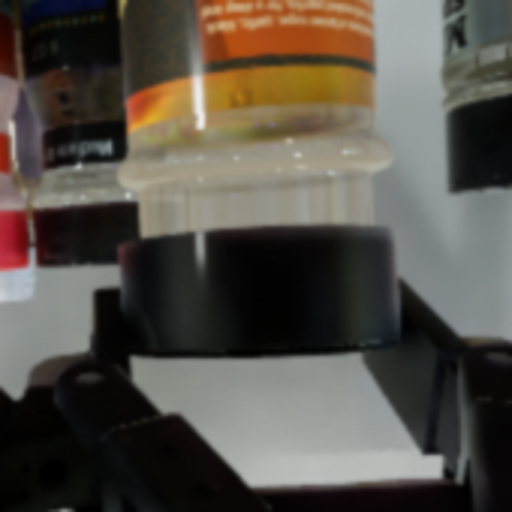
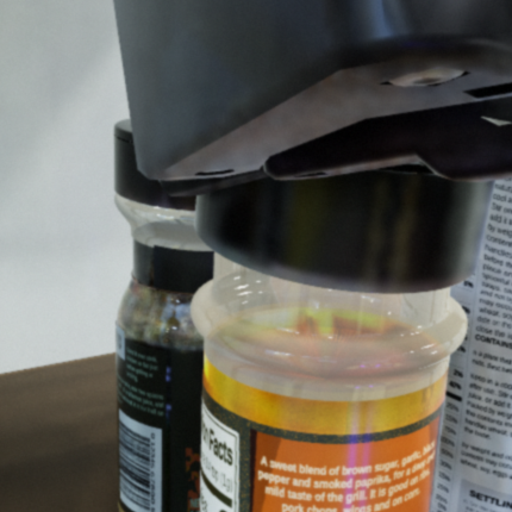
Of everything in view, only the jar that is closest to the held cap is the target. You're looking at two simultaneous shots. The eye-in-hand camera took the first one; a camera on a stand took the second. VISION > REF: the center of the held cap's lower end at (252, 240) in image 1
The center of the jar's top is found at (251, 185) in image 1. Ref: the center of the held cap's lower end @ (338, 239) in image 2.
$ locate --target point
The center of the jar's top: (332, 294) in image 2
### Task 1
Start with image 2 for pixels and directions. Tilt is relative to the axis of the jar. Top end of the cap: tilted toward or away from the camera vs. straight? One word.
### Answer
toward

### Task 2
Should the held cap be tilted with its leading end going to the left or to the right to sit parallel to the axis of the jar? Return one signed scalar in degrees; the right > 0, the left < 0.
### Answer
+4

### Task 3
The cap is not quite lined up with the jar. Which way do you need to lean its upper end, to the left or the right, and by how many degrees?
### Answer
To the left, 4°
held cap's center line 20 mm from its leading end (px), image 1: (256, 337)
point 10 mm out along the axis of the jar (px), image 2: (335, 245)
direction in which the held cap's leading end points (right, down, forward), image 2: [-0.16, 0.92, 0.36]
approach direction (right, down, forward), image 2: [-0.09, 0.94, 0.32]
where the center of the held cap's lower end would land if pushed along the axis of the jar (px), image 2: (334, 294)
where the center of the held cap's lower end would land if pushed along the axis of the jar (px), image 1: (249, 185)
